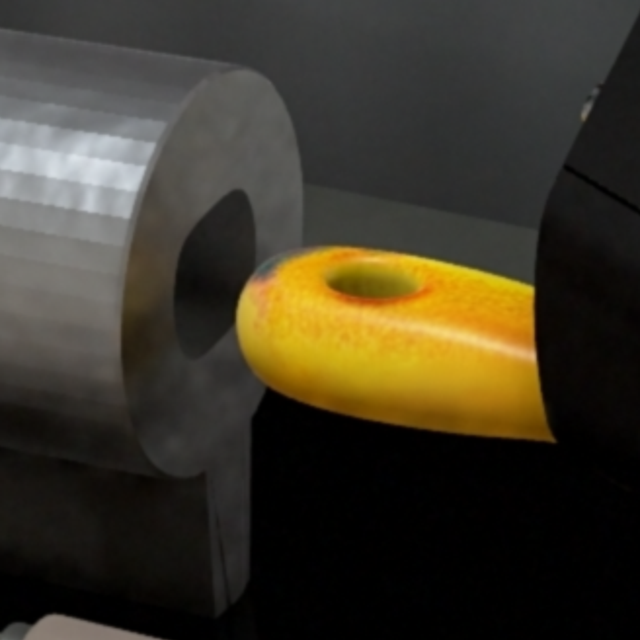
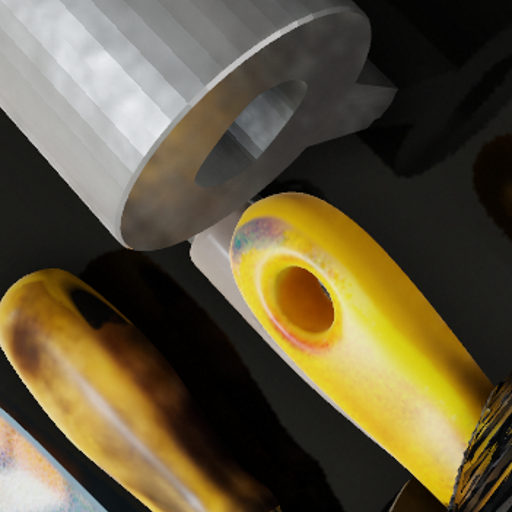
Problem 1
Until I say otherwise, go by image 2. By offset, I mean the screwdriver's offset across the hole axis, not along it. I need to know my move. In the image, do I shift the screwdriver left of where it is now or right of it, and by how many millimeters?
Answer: Right of it, 7 mm
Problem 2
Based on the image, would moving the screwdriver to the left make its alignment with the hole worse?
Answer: Yes
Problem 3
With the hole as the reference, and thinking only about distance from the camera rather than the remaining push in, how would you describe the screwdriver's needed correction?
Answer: Closer to the camera
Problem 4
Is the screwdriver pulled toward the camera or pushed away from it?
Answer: pushed
